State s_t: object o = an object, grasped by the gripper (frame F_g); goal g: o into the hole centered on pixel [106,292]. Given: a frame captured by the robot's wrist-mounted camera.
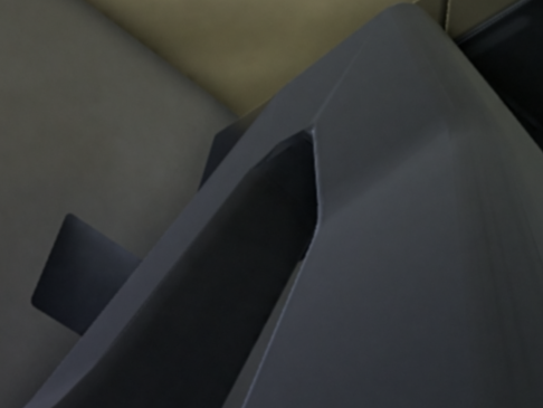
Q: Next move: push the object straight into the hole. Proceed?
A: Not yet. Shift the object 0.6 mm toward the bottom of the picture and 12.0 mm nearer to the camera. Then guide it straight in.

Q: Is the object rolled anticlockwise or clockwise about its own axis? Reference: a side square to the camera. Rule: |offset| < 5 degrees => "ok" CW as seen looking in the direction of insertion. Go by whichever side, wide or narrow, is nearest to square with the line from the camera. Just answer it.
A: Anticlockwise

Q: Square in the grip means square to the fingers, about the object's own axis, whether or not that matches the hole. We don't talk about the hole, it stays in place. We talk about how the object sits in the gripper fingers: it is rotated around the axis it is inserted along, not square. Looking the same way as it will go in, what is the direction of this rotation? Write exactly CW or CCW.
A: CCW

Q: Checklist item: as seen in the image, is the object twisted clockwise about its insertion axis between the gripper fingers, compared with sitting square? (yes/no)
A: No

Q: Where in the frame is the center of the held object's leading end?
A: [249, 201]

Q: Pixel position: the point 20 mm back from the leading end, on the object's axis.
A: [409, 107]

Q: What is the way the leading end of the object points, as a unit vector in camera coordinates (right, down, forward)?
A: [-0.65, 0.48, 0.59]

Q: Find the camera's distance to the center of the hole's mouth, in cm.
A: 9.9 cm

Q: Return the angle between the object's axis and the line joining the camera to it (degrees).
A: 47

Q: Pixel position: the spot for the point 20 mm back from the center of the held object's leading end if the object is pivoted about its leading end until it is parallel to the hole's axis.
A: [409, 107]

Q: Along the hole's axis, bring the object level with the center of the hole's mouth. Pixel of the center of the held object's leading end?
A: [191, 235]

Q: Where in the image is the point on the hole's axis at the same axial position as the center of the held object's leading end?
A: [165, 258]

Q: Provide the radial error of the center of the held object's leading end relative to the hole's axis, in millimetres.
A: 12.0
